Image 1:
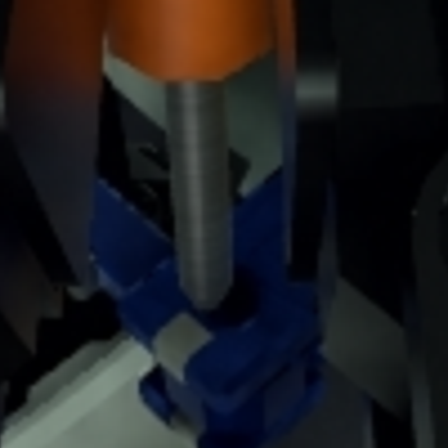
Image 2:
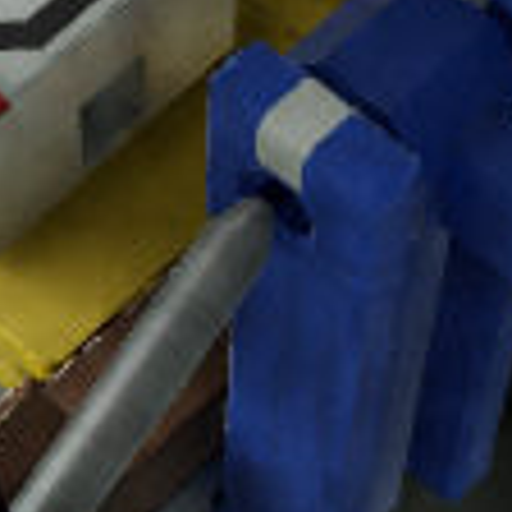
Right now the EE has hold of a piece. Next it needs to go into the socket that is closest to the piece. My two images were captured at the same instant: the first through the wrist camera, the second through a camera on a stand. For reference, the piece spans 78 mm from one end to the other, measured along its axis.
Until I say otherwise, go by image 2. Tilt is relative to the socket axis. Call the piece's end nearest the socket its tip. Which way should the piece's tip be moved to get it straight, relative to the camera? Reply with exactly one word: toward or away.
away

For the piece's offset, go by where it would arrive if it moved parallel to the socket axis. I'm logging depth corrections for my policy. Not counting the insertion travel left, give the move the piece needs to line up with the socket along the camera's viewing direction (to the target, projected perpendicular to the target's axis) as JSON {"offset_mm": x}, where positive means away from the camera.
{"offset_mm": 3.0}

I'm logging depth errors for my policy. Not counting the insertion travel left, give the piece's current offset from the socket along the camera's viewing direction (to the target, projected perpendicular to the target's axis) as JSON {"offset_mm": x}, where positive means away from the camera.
{"offset_mm": -3.0}

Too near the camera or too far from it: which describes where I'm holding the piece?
Too near the camera.

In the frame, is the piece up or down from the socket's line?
It's up from the line in the frame.

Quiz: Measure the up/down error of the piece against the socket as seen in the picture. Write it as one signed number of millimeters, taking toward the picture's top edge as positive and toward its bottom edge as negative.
+1.0 mm

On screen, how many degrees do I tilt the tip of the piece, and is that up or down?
13°, down
